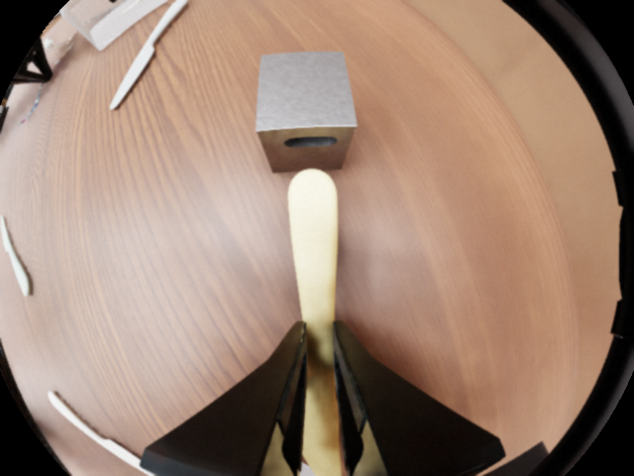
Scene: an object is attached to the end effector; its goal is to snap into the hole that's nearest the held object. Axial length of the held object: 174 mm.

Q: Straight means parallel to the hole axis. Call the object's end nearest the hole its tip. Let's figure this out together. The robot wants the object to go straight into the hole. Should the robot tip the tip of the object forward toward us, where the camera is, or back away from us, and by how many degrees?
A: Forward toward us, 4 degrees.
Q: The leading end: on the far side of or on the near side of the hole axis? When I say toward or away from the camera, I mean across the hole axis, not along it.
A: far side
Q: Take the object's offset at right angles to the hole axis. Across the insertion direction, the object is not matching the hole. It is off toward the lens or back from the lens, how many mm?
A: Back from the lens, 12.9 mm.
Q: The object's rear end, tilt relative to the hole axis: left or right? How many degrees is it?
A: left, 1 degree
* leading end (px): (311, 169)
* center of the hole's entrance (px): (310, 141)
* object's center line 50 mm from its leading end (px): (317, 277)
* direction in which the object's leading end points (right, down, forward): [-0.06, -0.98, 0.16]
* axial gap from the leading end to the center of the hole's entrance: 8.2 mm
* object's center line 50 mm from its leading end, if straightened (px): (318, 277)
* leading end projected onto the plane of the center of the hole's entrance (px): (310, 154)
